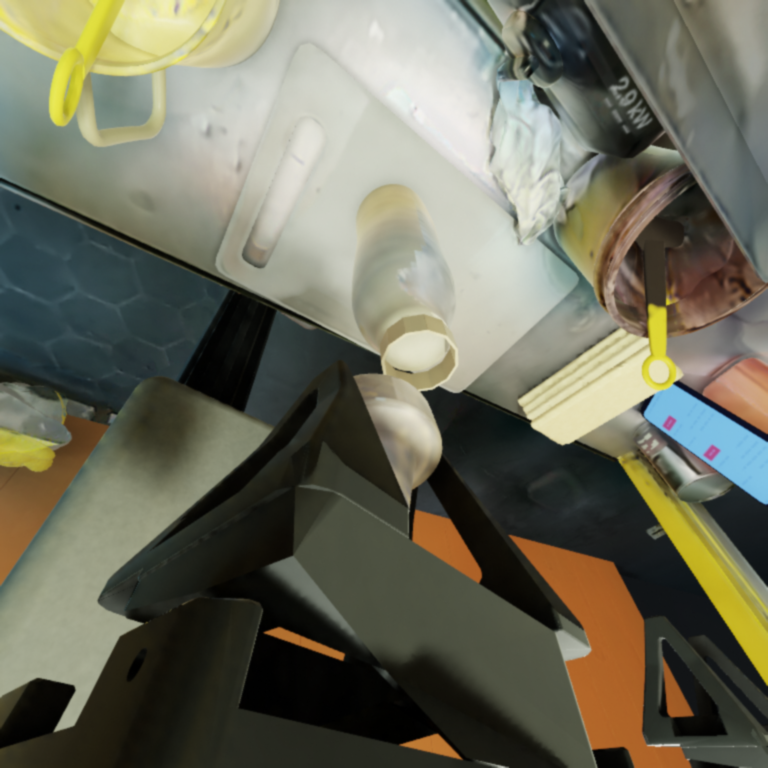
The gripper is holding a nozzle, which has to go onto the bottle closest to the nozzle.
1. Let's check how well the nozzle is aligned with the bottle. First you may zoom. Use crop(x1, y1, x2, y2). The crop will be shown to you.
crop(190, 220, 480, 510)
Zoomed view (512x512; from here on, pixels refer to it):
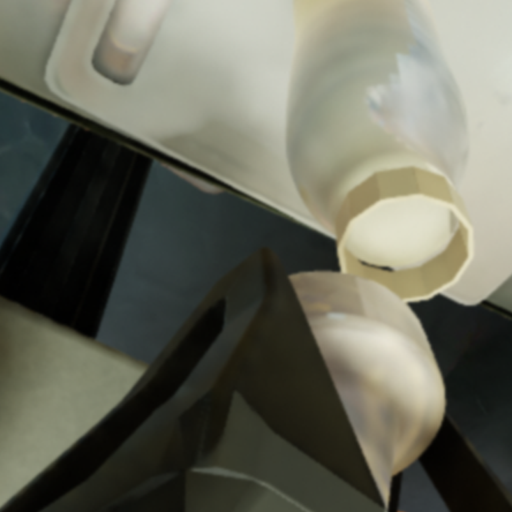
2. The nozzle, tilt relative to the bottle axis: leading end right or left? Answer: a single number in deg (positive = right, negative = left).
-3.1
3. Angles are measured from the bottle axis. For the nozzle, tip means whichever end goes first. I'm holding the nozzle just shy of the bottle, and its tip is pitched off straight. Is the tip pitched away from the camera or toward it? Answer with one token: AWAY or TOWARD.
AWAY
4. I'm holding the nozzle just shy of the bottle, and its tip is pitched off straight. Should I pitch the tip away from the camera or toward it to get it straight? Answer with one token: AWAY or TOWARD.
TOWARD
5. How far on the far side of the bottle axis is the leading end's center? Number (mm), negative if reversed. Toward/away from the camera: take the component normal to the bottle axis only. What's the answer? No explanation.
-17
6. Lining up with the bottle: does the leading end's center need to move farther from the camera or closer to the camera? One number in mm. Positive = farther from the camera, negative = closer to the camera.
+17
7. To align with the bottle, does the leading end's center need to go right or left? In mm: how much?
23 mm right
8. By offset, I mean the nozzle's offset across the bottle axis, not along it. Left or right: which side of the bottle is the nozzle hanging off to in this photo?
left
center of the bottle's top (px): (406, 252)
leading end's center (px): (322, 358)
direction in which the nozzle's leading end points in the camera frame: [-0.09, -0.52, 0.85]
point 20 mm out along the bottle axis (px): (416, 300)
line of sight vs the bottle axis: 39.0°
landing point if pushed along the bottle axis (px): (315, 214)
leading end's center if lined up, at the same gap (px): (437, 397)
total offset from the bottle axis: 29 mm
